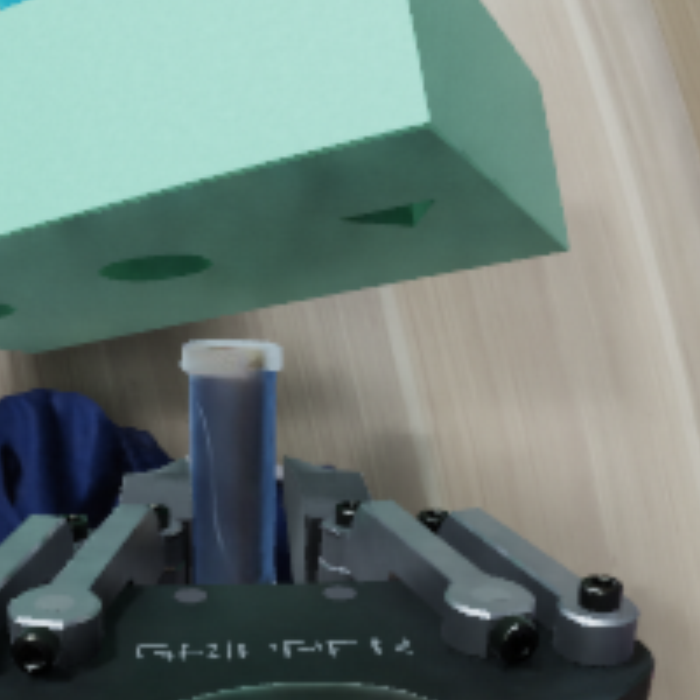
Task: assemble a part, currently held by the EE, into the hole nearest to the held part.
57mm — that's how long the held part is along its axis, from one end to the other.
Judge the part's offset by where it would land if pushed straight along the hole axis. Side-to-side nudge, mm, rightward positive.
-13.8 mm
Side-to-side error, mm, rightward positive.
13.8 mm
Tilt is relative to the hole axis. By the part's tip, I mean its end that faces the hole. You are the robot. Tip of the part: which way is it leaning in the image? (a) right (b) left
a
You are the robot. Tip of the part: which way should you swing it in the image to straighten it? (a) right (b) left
b
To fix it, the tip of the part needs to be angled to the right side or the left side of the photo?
It needs to be angled to the left side.
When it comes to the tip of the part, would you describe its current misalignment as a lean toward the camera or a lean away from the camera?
Toward
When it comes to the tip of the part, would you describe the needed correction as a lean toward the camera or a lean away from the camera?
Away
